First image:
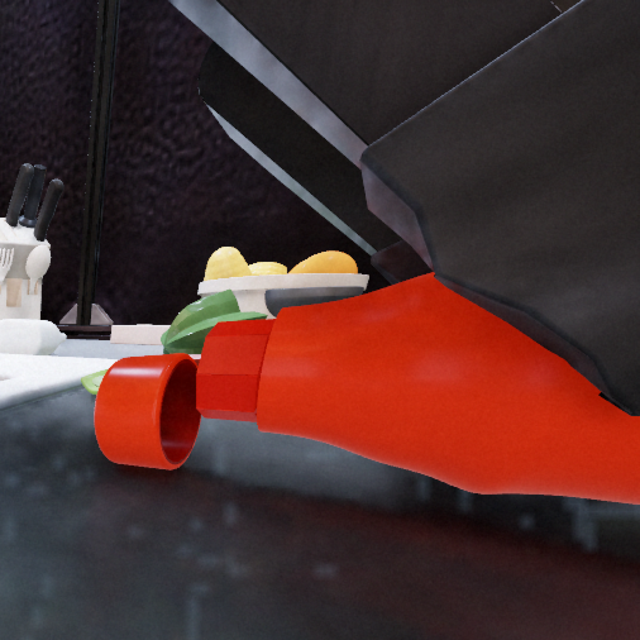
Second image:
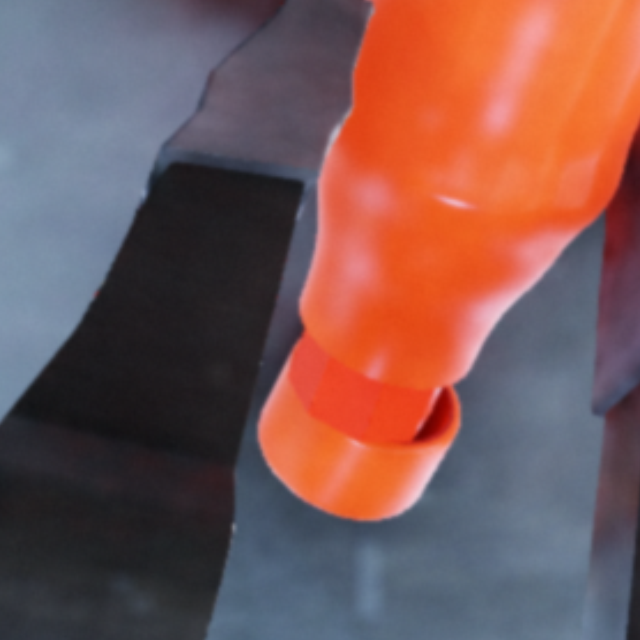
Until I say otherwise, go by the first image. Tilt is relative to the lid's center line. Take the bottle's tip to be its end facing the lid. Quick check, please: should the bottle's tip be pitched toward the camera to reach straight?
No

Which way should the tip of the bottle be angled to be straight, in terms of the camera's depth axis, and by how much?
Away from the camera, 4°

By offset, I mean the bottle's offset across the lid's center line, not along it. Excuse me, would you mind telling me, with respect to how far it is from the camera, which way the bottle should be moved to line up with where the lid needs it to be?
Nearer the camera

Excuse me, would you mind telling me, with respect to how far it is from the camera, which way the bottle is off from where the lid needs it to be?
Too far from the camera

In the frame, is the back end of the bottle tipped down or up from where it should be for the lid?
down

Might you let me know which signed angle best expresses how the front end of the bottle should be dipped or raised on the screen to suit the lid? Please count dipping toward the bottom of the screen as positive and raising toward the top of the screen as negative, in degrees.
+3°

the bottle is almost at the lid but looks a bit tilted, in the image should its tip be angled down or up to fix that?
its tip should be angled down.

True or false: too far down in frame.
False

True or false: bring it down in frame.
True

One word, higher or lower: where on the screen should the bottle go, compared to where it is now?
lower
